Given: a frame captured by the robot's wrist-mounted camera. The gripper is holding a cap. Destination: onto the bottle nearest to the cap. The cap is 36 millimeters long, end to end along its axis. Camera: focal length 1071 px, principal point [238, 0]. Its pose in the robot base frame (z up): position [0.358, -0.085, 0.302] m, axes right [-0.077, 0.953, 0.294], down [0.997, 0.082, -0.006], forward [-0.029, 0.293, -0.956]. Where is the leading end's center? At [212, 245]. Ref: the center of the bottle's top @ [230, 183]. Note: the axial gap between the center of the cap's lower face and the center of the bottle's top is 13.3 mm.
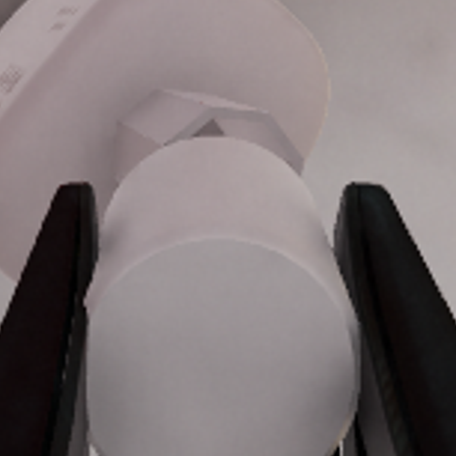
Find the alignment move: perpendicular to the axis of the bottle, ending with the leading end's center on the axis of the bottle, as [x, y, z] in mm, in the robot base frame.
[-5.4, 5.8, 0.0]
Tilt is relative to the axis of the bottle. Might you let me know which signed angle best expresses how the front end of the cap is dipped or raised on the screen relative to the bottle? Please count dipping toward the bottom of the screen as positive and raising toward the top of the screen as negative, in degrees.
-4°
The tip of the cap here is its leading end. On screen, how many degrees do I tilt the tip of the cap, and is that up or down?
4°, down
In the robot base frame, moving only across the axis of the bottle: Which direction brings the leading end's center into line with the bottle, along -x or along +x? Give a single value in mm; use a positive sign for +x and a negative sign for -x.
-5
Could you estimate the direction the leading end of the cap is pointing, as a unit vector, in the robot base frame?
[-0.09, 0.25, -0.96]
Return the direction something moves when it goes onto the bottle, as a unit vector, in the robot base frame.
[0.00, 0.00, -1.00]
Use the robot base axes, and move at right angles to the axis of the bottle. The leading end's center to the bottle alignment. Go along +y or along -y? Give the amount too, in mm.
6 mm +y
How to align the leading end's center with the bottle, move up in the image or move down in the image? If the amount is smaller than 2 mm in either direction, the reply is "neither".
Up
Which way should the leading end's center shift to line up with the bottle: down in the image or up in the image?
Up
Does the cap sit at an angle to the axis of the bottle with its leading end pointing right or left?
Right
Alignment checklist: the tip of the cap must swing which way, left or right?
left
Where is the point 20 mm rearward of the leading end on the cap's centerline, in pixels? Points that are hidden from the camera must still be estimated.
[214, 306]
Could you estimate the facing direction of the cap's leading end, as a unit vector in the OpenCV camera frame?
[-0.03, -0.07, 1.00]
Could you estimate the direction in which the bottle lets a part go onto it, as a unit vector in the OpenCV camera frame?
[-0.29, 0.01, 0.96]
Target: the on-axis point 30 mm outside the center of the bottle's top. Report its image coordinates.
[313, 229]
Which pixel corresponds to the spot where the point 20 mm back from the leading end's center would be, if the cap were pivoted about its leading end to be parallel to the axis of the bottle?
[267, 289]
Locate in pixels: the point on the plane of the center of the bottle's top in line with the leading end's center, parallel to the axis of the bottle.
[184, 223]
